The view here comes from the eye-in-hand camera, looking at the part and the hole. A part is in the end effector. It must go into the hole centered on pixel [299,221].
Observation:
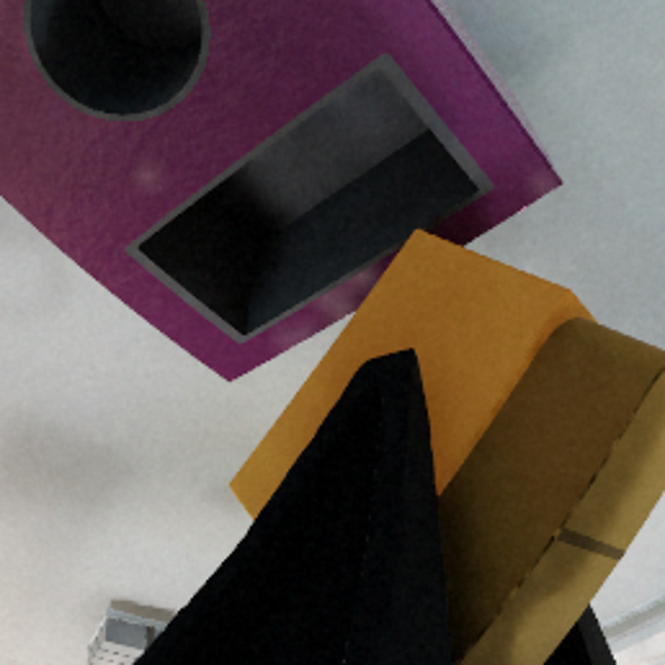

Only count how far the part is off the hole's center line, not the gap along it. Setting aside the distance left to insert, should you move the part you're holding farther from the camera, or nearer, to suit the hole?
Nearer

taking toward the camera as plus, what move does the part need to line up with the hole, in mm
+27.0 mm

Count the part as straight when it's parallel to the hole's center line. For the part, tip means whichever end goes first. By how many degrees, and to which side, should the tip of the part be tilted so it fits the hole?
30.5° to the right

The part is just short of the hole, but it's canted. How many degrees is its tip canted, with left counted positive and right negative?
+30.5°

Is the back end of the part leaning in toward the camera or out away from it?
toward

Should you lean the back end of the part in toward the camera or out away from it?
away

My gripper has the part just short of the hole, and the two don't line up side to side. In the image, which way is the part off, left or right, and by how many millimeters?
Right, 13.9 mm

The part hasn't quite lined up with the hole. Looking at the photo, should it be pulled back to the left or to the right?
It should be pulled back to the left.
